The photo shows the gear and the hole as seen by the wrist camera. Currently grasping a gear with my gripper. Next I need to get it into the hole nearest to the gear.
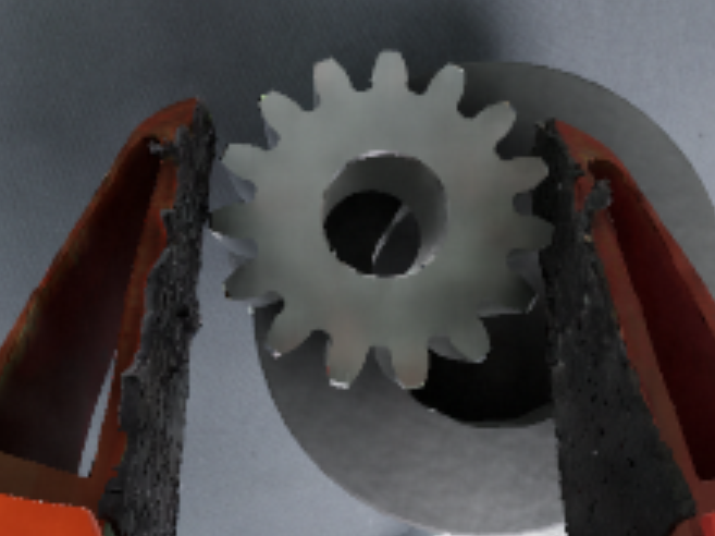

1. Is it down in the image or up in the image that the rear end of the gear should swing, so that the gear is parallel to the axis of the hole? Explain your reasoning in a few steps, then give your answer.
Leading end at [370, 239]
20 mm back along its center line: [381, 220]
If it were straight, that would be at [373, 213]
The difference has a component of 7.6 px down in the image
At about 7.74 px/mm, that's 7.6 / 7.74 = 1.0 mm
Its rear end leans asin(1.0 / 20) = 3° that way, so its leading end points up in the image
Answer: Up
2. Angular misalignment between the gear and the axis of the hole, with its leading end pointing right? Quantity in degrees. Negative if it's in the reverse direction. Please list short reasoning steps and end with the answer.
Leading end at [370, 239]
20 mm back along its center line: [381, 220]
If it were straight, that would be at [373, 213]
The difference has a component of 8.1 px right
At about 7.98 px/mm, that's 8.1 / 7.98 = 1.0 mm
Its rear end leans asin(1.0 / 20) = 3° that way, so its leading end points left
Answer: -3
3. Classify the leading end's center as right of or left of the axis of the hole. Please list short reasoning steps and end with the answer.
Leading end at [370, 239], hole at [506, 292]
Gap along the axis ≈ 4.2 mm
Pushed straight in, it lands at [370, 243]
Its miss has a component of 133.9 px left
Scale that way ≈ 6.4 px/mm
Offset = 133.9 / 6.4 = 20.9 mm
Answer: Left
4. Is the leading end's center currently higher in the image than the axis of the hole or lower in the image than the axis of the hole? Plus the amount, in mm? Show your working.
Leading end at [370, 239], hole at [506, 292]
Gap along the axis ≈ 4.2 mm
Pushed straight in, it lands at [370, 243]
Its miss has a component of 56.0 px up in the image
Scale that way ≈ 6.29 px/mm
Offset = 56.0 / 6.29 = 8.9 mm
Answer: Higher, 8.9 mm
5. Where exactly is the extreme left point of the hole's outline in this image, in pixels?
[366, 299]
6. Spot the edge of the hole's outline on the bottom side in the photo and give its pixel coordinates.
[512, 428]
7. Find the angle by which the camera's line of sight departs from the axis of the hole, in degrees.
12 degrees
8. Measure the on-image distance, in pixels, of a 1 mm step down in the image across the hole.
6.3
